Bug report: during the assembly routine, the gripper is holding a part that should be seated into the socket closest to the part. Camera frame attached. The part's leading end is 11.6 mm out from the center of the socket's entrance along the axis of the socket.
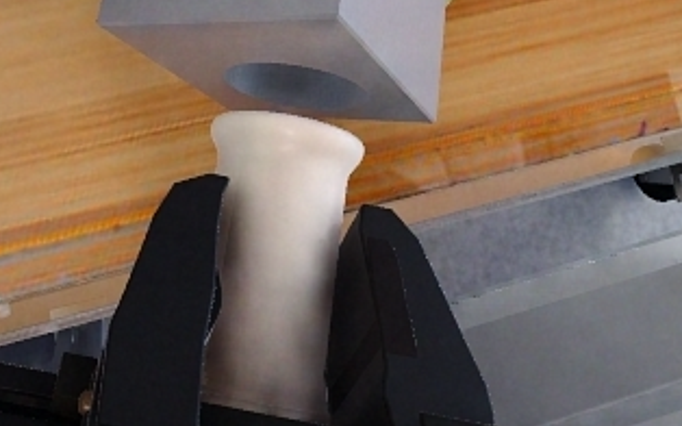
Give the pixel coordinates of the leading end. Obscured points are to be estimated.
x=287, y=132
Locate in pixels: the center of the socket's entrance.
x=294, y=88
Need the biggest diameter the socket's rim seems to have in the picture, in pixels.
146
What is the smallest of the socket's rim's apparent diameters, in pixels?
42
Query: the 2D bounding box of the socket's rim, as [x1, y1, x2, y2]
[223, 62, 368, 110]
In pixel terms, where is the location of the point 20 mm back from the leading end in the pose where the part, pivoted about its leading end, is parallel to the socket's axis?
x=271, y=234
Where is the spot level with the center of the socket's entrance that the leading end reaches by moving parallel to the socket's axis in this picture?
x=295, y=77
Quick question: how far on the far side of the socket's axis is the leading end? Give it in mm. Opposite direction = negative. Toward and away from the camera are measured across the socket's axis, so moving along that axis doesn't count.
-7.9
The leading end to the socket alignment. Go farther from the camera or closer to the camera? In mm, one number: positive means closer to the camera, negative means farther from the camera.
-7.9
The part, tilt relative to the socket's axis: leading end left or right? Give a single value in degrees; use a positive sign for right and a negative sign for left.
0
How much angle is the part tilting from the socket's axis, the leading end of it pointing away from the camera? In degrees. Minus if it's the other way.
0
